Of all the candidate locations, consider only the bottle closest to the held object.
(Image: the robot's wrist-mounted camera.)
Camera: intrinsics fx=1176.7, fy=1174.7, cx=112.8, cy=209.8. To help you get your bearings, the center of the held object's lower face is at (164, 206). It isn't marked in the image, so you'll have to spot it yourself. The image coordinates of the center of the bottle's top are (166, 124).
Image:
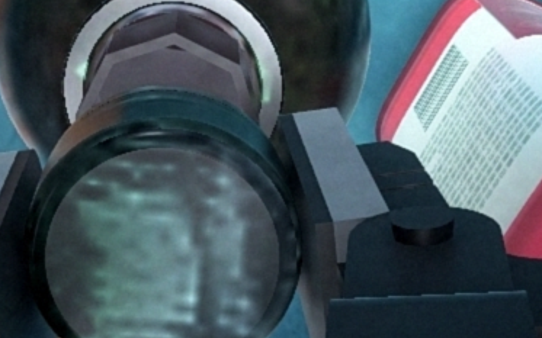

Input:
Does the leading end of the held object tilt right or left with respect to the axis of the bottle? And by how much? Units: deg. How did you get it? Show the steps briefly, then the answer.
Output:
Leading end at (164, 206)
10 mm back along its center line: (163, 233)
If it were straight, that would be at (160, 238)
The difference has a component of 2.1 px right
At about 9.17 px/mm, that's 2.1 / 9.17 = 0.2 mm
Its rear end leans asin(0.2 / 10) = 1° that way, so its leading end points left
Final answer: Left, 1°

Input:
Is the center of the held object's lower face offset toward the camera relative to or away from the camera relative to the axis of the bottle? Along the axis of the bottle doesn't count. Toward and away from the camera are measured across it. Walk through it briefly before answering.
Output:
Leading end at (164, 206), bottle at (166, 124)
Gap along the axis ≈ 17.9 mm
Pushed straight on, it lands at (169, 158)
Its miss has a component of 33.9 px away from the camera
Scale that way ≈ 7.31 px/mm
Offset = 33.9 / 7.31 = 4.6 mm
Final answer: Away

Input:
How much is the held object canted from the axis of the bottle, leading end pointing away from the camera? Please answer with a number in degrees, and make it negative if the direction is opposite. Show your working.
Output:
Leading end at (164, 206)
10 mm back along its center line: (163, 233)
If it were straight, that would be at (160, 238)
The difference has a component of 5.0 px toward the camera
At about 8.48 px/mm, that's 5.0 / 8.48 = 0.6 mm
Its rear end leans asin(0.6 / 10) = 3° that way, so its leading end points away from the camera
Final answer: 3

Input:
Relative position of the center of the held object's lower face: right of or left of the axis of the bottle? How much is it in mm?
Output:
Right, 0.8 mm

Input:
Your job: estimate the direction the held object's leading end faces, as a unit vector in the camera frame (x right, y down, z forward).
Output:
[0.05, -0.30, 0.95]

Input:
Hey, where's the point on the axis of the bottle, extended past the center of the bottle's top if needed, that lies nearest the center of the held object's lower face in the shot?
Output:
(161, 168)
